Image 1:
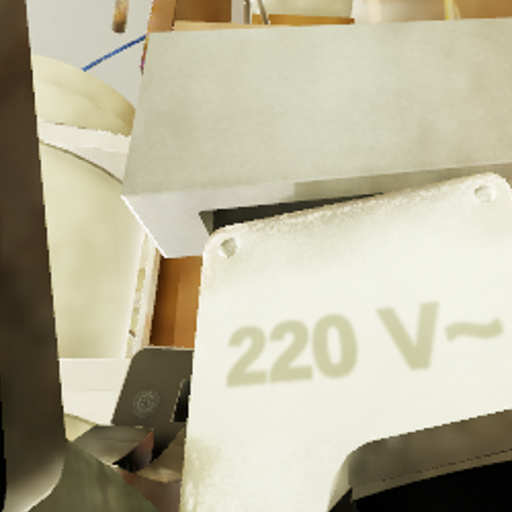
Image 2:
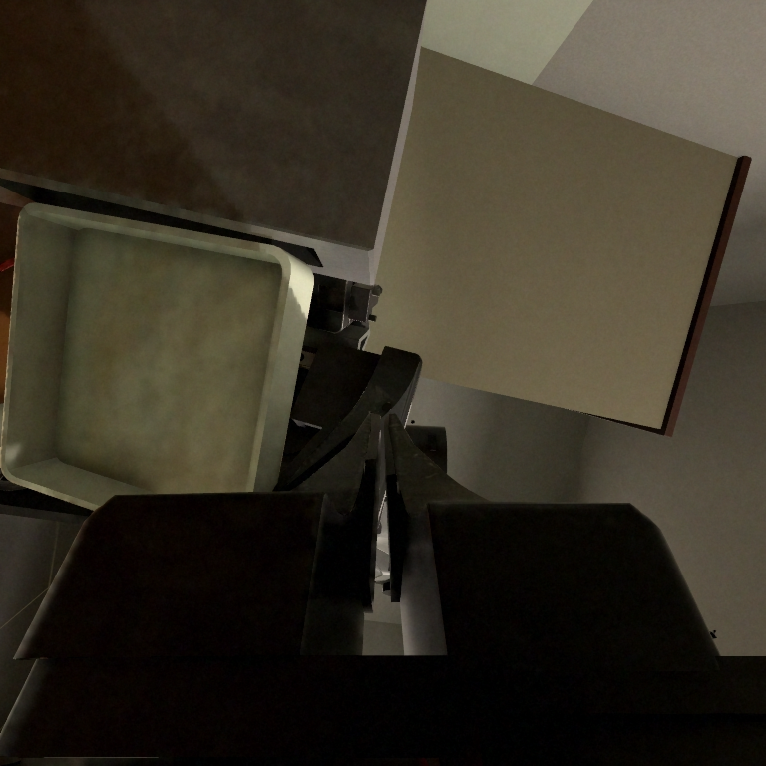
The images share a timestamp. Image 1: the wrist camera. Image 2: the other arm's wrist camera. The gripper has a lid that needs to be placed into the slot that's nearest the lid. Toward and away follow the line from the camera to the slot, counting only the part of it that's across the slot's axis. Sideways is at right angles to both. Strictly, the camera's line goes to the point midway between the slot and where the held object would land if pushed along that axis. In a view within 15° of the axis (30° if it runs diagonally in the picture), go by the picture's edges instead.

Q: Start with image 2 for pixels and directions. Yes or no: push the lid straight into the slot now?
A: No. Swing the lid's tail end 3° left and 4° towards the camera, pivoting on its leading end. Twist it 11° clockwise, as seen from its tail end. Move the lid 1.3 mm left and 1.1 mm towards the camera. Then push it straight in.

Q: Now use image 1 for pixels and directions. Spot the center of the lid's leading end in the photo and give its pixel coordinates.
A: (358, 213)

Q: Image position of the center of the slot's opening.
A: (359, 211)

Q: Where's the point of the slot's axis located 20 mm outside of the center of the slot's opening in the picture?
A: (369, 280)

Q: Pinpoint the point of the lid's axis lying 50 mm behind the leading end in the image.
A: (387, 414)

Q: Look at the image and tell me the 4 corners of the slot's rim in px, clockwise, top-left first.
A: (197, 211), (508, 180), (492, 211), (212, 241)

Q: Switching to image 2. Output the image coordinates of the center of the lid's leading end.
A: (170, 232)

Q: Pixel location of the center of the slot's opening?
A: (166, 224)

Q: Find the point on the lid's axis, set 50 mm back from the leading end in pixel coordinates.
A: (147, 410)

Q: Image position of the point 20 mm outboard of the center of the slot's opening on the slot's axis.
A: (152, 299)

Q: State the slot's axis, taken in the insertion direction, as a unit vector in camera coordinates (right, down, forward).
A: [0.21, -0.98, -0.05]

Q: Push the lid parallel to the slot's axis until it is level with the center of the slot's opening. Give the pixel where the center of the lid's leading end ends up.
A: (171, 227)

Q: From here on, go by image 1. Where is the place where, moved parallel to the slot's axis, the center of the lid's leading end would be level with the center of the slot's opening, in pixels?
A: (358, 208)

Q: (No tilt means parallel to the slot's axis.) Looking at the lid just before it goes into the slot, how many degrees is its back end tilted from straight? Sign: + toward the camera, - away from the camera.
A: +5°

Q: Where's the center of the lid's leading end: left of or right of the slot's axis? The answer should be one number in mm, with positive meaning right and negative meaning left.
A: -0.4
